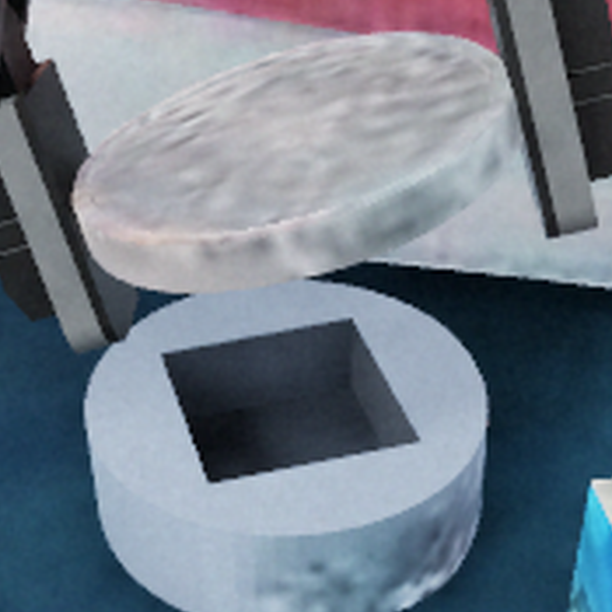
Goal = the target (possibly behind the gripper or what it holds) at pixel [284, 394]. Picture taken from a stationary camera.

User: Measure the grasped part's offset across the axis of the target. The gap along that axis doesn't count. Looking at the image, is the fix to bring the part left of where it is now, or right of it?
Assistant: The fix is to bring it left.
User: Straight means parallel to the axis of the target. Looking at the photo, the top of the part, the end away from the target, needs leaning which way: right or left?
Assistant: right
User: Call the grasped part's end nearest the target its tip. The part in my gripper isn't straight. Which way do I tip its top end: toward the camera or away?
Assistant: Toward the camera.
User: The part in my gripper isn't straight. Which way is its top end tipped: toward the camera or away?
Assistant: Away from the camera.
